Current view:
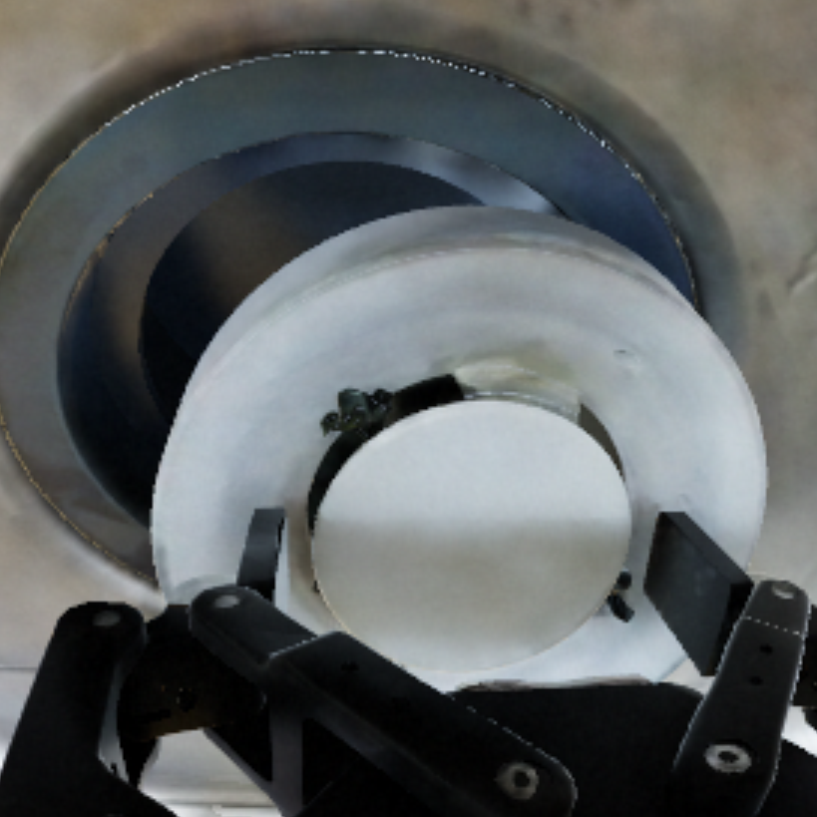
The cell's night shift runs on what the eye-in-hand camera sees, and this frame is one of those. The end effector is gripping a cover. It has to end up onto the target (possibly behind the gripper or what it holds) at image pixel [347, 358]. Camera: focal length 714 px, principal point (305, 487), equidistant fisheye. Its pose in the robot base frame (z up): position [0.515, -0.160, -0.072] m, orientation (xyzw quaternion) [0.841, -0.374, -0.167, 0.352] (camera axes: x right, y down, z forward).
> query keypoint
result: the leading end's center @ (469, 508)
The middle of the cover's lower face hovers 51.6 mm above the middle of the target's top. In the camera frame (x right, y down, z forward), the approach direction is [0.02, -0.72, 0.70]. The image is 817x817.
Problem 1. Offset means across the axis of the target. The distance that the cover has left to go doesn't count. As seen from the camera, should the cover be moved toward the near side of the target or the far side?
near

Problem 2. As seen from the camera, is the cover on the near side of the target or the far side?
far

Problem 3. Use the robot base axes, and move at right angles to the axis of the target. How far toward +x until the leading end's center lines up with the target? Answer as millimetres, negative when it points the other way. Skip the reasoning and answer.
-14

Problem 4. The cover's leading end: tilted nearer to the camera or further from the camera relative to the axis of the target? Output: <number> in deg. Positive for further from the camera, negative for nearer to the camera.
15.4

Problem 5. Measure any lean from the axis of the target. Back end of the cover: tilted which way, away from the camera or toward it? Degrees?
Toward the camera, 15.4°

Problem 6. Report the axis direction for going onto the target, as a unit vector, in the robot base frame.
[0.00, 0.00, -1.00]

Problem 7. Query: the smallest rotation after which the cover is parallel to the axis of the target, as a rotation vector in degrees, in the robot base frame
[11, -11, 0]

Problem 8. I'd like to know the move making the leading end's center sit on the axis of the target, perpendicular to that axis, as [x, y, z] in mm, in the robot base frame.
[-14.3, 25.4, 0.0]
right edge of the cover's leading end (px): (735, 468)
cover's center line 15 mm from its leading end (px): (480, 543)
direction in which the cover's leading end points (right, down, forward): [0.03, -0.50, 0.86]
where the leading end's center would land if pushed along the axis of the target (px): (443, 378)
